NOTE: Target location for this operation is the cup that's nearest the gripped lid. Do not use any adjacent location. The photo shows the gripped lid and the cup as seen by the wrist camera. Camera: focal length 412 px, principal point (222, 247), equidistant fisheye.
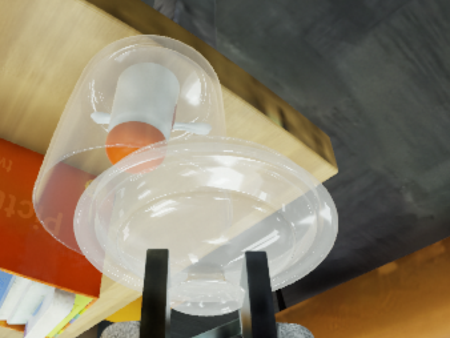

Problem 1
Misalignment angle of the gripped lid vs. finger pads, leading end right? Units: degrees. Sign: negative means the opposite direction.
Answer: 0
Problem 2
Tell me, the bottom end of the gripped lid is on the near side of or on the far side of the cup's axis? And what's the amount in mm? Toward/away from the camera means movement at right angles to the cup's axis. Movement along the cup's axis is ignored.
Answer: Near side, 25.5 mm
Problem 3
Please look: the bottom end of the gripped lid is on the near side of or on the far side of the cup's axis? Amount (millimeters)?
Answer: Near side, 25.5 mm
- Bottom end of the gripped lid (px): (205, 219)
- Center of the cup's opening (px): (131, 217)
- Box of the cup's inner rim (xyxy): [35, 147, 228, 265]
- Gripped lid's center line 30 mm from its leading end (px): (206, 292)
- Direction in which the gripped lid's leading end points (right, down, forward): [-0.02, -0.84, 0.55]
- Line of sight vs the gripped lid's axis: 53°
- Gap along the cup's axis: 16.8 mm
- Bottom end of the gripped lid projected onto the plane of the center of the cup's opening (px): (206, 184)
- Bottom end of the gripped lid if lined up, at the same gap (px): (127, 250)
